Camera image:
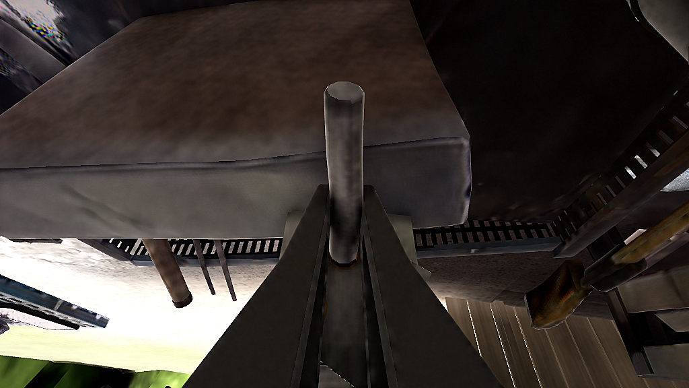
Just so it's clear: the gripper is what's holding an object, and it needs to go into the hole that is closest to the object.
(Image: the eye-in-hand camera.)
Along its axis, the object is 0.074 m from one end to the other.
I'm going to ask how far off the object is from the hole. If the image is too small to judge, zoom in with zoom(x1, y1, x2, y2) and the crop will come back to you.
zoom(280, 200, 390, 310)
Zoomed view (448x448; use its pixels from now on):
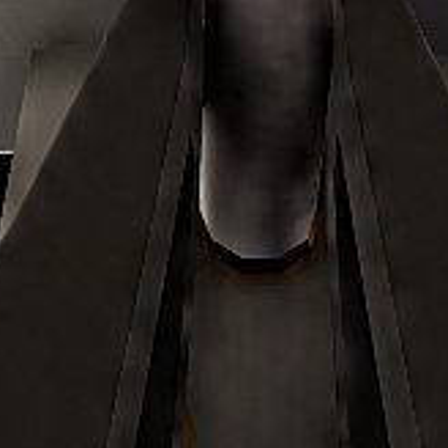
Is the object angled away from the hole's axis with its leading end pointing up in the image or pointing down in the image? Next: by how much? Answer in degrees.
down, 10°
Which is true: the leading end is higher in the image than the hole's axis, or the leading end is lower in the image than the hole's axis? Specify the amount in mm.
lower, 1 mm
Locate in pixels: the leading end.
(258, 211)
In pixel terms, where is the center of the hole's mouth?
(258, 218)
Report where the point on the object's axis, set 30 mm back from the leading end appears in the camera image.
(263, 47)
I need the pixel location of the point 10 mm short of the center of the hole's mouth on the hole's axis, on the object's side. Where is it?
(260, 191)
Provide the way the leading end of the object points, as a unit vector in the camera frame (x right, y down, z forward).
[-0.02, 0.61, 0.80]
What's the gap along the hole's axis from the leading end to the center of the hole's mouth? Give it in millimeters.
Hard to tell when looking along the axis: roughly 0 to 10 mm. A side view would settle it.
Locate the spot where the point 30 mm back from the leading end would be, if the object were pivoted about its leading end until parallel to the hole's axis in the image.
(265, 107)
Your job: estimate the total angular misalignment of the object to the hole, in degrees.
10°
